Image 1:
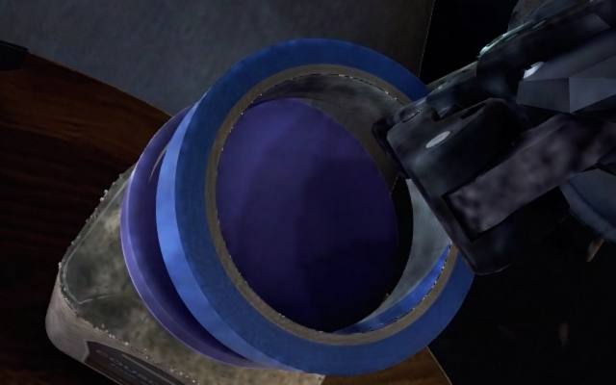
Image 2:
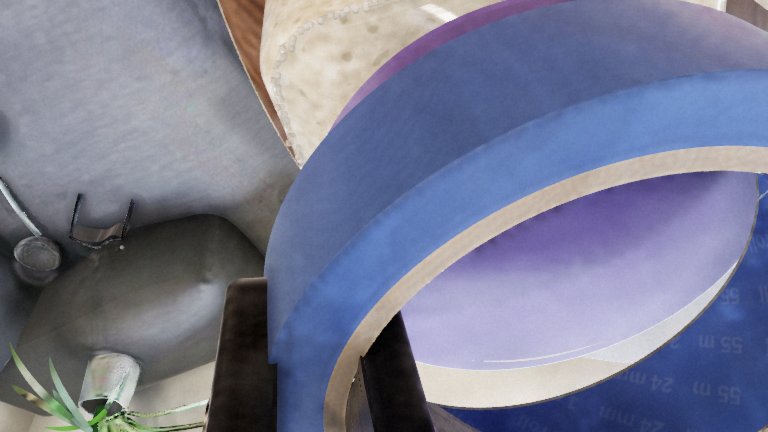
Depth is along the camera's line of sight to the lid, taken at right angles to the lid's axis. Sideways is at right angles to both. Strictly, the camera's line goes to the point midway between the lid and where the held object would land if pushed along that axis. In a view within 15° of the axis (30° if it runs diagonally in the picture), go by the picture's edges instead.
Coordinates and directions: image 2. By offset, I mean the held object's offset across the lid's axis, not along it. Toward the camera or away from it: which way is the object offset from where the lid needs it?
Toward
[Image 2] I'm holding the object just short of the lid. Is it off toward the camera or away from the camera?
It's off toward the camera.
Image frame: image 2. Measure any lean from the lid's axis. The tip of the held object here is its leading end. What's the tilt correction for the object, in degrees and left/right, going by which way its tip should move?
6.2° right
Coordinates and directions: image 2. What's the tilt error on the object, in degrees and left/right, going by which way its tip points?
6.2° left
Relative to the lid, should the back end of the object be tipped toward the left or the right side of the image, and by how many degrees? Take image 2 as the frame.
Toward the left side, 6.2 degrees
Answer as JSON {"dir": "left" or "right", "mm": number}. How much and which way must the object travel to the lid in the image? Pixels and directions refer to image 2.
{"dir": "right", "mm": 1.4}
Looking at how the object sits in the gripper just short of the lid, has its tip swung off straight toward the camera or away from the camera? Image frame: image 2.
Its tip has swung 4.8° away from the camera.
